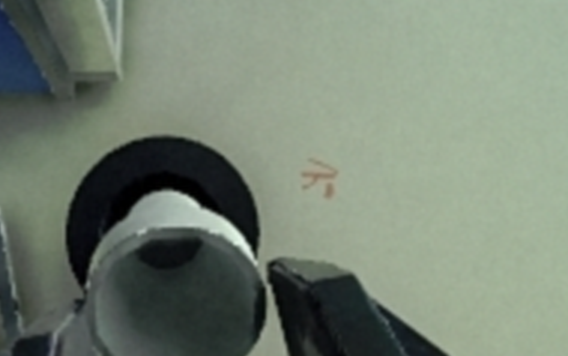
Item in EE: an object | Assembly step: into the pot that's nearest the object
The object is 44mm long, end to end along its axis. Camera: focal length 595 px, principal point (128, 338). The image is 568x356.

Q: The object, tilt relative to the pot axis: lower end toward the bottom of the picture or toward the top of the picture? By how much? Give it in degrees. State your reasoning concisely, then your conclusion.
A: Lower end at (165, 231)
30 mm back along its center line: (171, 281)
If it were straight, that would be at (159, 208)
The difference has a component of 70.8 px toward the bottom of the picture
At about 5.11 px/mm, that's 70.8 / 5.11 = 13.9 mm
Its tail end leans asin(13.9 / 30) = 28° that way, so its lower end points toward the top of the picture
So: 28° up
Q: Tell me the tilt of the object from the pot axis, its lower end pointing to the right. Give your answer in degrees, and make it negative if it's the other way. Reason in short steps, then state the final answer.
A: Lower end at (165, 231)
30 mm back along its center line: (171, 281)
If it were straight, that would be at (159, 208)
The difference has a component of 11.5 px to the right
At about 5.09 px/mm, that's 11.5 / 5.09 = 2.3 mm
Its tail end leans asin(2.3 / 30) = 4° that way, so its lower end points to the left
So: -4
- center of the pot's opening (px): (160, 233)
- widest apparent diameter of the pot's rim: 120 px
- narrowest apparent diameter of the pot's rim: 117 px
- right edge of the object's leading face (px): (207, 229)
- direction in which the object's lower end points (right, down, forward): [0.02, -0.49, 0.87]
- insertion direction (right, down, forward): [0.10, -0.03, 0.99]
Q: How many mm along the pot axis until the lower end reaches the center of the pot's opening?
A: Can't tell exactly when looking along the axis: roughly 3 to 20 mm. A side view would settle it.
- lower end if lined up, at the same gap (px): (159, 229)
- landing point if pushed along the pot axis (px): (167, 235)
